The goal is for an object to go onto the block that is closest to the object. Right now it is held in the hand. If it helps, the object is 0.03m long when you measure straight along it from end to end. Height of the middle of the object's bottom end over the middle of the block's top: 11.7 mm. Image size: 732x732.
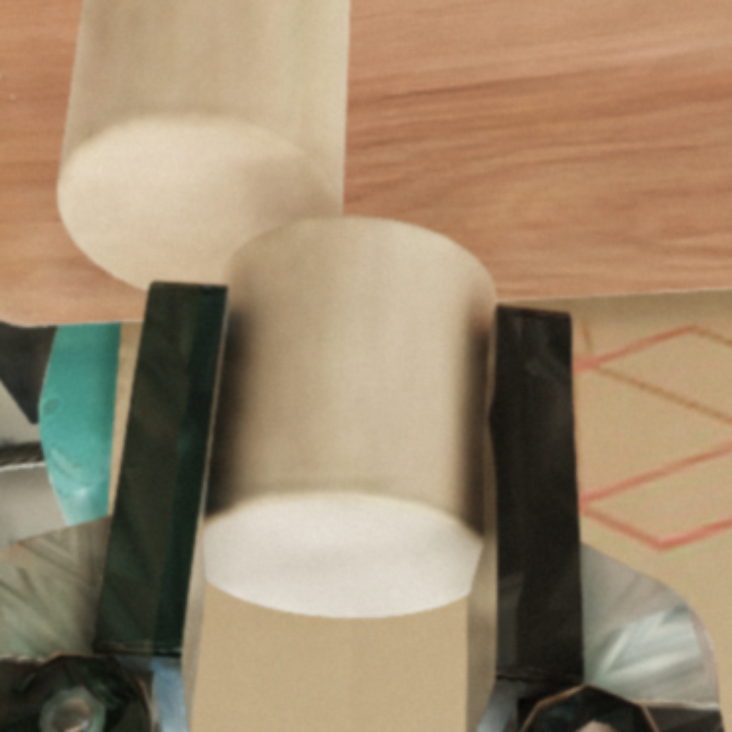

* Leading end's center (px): (357, 293)
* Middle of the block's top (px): (199, 217)
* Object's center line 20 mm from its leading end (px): (346, 466)
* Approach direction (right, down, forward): [0.03, -0.77, 0.63]
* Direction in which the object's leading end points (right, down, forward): [0.04, -0.83, 0.56]
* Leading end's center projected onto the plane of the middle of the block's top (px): (362, 209)
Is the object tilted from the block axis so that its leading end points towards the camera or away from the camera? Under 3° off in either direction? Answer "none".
Towards
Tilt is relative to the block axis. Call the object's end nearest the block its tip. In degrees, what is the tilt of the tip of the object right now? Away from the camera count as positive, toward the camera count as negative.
-5.3°
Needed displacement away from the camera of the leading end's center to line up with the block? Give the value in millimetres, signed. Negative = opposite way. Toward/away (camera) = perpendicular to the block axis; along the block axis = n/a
+4
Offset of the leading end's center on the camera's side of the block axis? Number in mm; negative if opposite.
+4
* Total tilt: 5.3°
